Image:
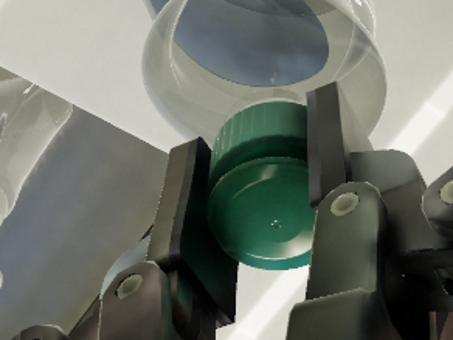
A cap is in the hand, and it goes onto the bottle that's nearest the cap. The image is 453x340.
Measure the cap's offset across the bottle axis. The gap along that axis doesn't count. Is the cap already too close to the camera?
Yes
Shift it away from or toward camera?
Away
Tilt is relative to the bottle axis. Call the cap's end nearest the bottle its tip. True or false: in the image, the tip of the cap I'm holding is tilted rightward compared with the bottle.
True
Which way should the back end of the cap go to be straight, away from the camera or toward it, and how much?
Toward the camera, 3 degrees.
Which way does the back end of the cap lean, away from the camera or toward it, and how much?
Away from the camera, 3 degrees.
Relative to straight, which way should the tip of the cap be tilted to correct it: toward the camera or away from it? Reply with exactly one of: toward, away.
away
